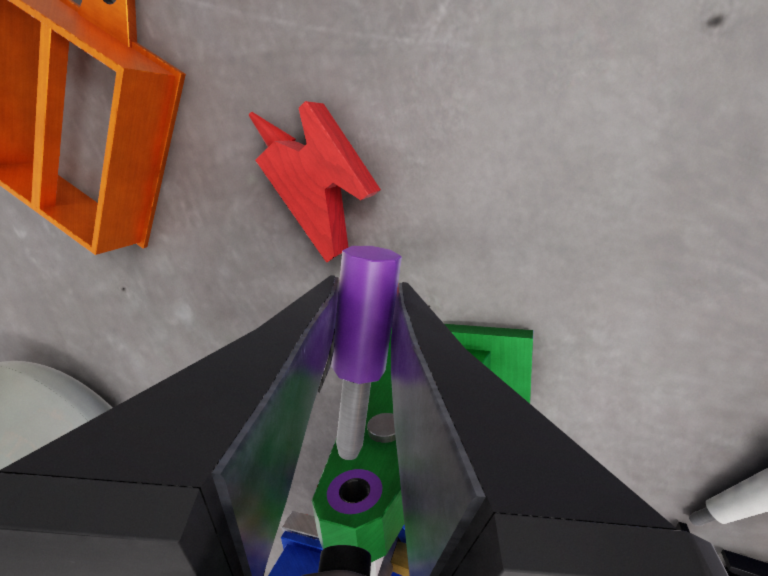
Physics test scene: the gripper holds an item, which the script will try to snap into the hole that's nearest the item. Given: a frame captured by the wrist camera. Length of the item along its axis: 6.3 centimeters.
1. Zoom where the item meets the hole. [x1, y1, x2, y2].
[250, 360, 440, 550]
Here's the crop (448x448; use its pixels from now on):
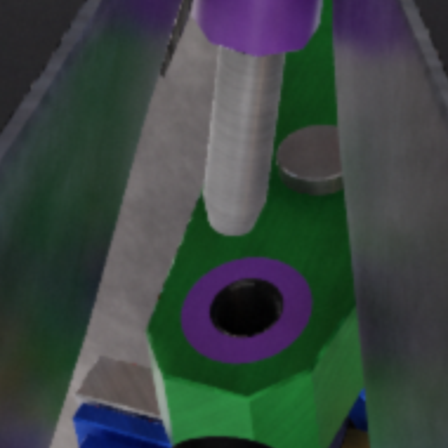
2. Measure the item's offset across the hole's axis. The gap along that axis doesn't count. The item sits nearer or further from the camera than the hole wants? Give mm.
Nearer, 3 mm.
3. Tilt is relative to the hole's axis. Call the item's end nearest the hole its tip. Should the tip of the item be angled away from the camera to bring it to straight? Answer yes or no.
no
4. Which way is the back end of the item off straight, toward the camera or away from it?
Toward the camera, by 3°.
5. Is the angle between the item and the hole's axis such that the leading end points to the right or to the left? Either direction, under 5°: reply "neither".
left
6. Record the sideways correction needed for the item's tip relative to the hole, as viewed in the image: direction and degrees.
Right, 12°
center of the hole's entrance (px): [246, 307]
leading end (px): [231, 220]
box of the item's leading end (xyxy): [206, 202, 257, 239]
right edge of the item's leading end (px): [257, 220]
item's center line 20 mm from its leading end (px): [247, 88]
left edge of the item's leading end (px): [206, 221]
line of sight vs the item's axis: 49°
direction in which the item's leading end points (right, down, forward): [-0.13, 0.94, 0.32]
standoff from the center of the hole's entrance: 17 mm
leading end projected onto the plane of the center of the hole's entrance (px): [247, 324]
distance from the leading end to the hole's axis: 3 mm
